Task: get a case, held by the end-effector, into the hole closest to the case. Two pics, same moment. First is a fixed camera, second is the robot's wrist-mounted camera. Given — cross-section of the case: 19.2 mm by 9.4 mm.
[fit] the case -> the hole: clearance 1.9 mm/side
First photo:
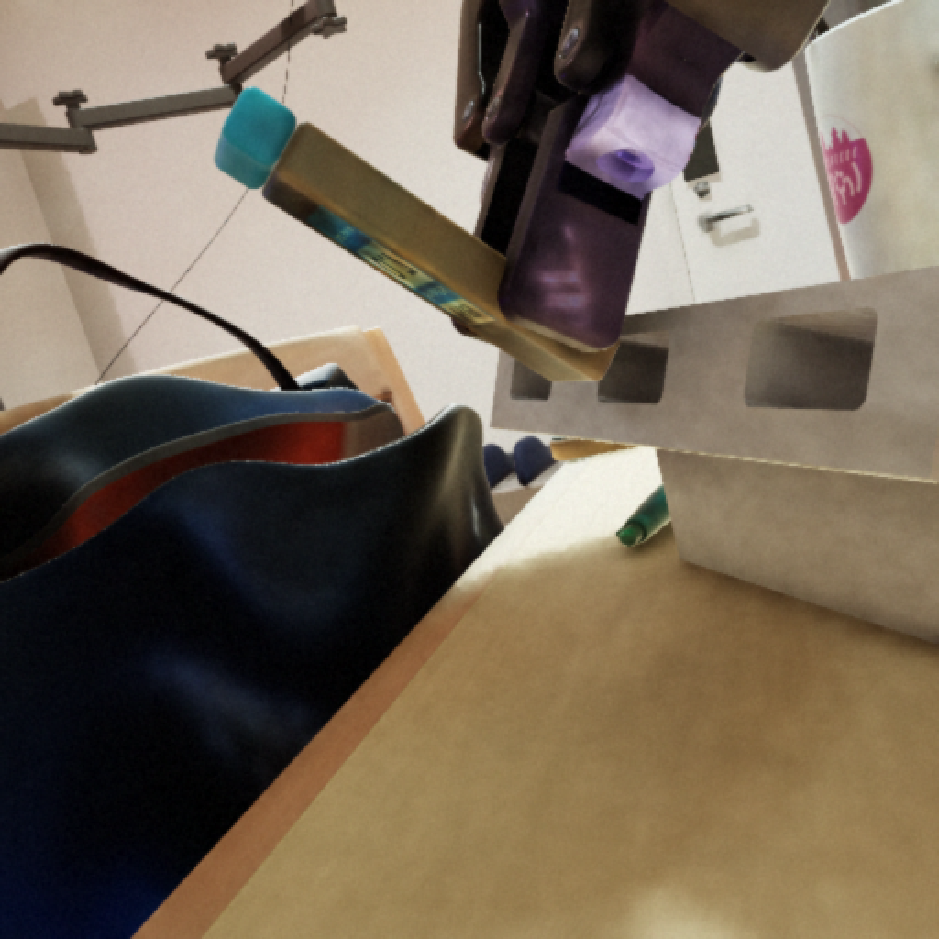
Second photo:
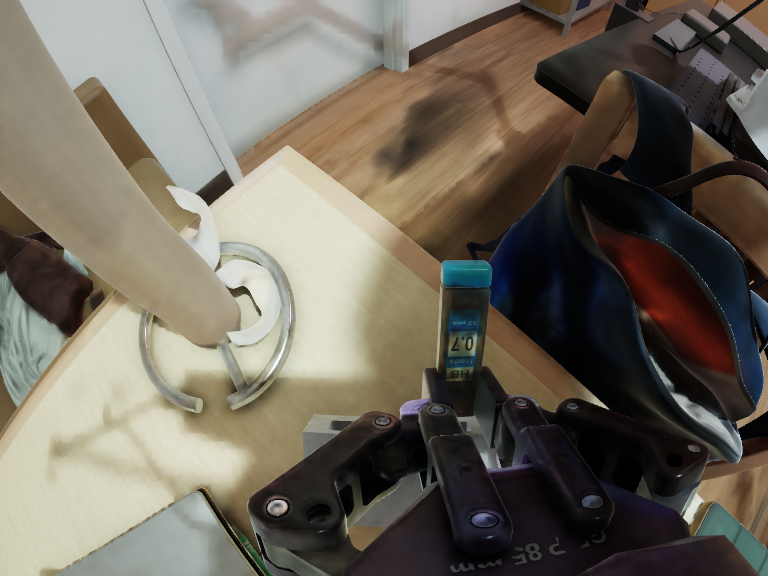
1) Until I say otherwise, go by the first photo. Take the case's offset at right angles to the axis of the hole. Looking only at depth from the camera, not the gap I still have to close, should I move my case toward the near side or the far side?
Toward the near side.

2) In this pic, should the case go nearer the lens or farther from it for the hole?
Nearer

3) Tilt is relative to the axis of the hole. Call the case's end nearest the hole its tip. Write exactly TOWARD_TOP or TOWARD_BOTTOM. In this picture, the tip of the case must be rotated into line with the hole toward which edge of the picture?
TOWARD_TOP

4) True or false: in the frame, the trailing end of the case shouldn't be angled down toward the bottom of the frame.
False

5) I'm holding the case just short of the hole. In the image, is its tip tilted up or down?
Down
